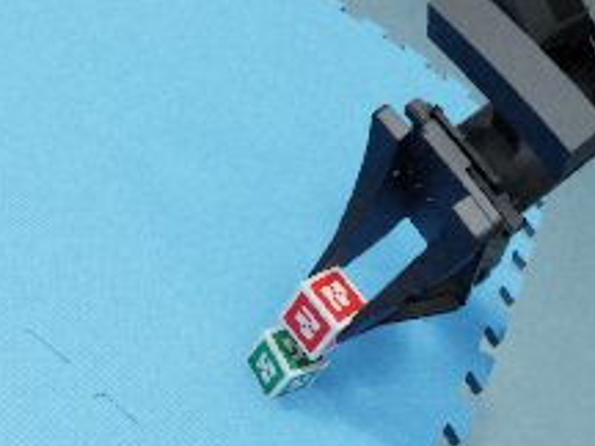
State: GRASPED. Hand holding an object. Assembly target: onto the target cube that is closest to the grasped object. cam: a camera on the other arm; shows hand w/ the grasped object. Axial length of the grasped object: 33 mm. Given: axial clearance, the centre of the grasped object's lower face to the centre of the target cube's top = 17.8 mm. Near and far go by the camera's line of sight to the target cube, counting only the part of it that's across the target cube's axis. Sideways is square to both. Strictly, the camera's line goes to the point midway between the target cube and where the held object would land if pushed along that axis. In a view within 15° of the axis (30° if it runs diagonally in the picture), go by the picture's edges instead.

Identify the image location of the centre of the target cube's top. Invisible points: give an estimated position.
(297, 346)
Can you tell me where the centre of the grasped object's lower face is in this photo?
(312, 328)
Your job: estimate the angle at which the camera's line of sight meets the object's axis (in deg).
45
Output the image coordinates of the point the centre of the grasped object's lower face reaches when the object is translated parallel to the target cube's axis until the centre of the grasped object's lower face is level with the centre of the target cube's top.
(299, 344)
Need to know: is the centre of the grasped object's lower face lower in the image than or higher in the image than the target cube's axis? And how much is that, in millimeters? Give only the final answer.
0.0 mm
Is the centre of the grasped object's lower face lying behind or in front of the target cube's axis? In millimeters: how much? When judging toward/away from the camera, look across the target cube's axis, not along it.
Can't tell exactly from this view: somewhere between 1.0 mm in front and 9.0 mm behind. A closer look or another angle would help.
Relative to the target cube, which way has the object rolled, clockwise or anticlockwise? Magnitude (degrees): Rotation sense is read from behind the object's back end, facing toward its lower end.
9 deg anticlockwise
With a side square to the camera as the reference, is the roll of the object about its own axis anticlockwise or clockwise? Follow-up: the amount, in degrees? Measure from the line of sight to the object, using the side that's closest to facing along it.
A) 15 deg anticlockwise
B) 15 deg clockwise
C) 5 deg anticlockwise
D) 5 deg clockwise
B
